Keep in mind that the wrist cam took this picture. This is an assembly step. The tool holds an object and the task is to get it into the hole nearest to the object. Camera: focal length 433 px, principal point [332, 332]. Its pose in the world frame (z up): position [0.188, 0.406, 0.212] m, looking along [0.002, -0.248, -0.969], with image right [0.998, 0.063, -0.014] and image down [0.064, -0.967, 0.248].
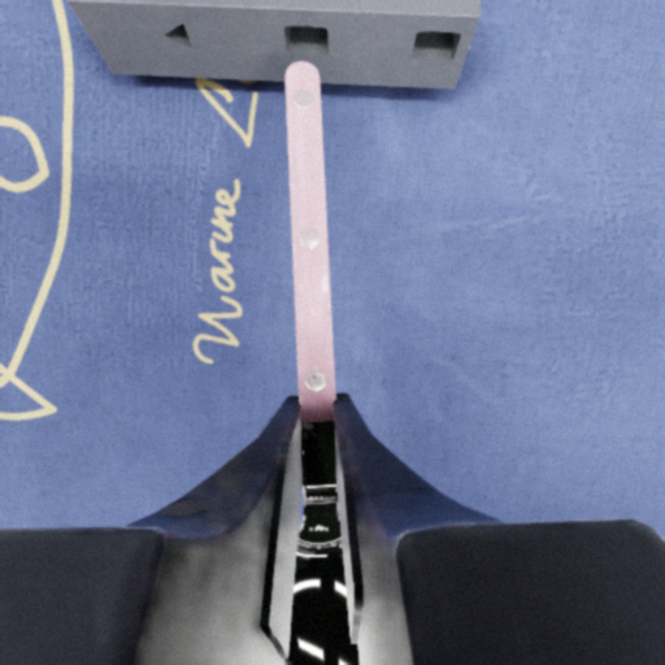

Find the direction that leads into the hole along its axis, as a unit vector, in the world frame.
[0.00, 0.89, -0.45]
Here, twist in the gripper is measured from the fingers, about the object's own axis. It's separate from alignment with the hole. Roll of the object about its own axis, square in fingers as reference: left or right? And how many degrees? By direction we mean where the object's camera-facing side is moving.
right, 5.3 degrees
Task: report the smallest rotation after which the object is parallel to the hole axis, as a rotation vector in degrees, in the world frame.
[-9, -3, -6]
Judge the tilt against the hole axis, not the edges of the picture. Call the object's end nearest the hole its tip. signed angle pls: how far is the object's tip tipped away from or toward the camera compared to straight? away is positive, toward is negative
-8.0°
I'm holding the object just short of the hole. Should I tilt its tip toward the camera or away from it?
Away from the camera.
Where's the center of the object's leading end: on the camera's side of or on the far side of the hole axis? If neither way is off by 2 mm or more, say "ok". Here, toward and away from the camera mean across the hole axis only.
camera's side
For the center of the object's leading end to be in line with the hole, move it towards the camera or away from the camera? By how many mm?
away, 8.4 mm
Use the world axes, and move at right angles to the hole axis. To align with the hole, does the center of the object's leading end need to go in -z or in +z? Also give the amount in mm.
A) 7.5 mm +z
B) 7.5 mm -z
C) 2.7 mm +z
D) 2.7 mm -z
B
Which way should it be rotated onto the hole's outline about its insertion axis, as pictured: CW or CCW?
CCW
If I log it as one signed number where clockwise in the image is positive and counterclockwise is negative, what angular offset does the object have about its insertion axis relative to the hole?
6.2°
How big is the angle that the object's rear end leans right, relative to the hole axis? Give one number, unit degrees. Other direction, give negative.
+7.3
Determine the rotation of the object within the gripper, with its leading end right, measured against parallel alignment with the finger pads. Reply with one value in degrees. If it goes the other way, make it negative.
-0.9
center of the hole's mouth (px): [306, 41]
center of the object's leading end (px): [301, 67]
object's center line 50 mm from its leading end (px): [308, 214]
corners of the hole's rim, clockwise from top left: [283, 25], [327, 27], [328, 55], [287, 54]
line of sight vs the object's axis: 55.3 degrees
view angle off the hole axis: 44.4 degrees
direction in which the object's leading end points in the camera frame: [-0.05, -1.00, 0.06]
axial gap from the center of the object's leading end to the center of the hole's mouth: 19.4 mm
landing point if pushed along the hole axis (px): [306, 20]
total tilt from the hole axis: 10.9 degrees
